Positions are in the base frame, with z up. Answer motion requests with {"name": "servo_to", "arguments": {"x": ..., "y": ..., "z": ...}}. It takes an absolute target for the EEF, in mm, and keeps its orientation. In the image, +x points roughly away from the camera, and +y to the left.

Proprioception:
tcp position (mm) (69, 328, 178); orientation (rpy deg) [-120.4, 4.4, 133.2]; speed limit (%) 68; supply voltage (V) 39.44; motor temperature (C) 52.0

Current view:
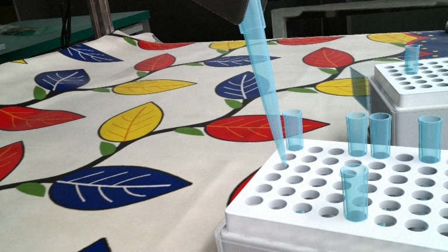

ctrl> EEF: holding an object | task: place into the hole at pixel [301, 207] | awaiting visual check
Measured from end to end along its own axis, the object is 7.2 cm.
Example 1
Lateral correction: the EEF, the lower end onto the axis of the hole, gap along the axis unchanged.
{"name": "servo_to", "arguments": {"x": 71, "y": 323, "z": 178}}
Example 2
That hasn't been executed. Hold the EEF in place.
{"name": "servo_to", "arguments": {"x": 69, "y": 328, "z": 178}}
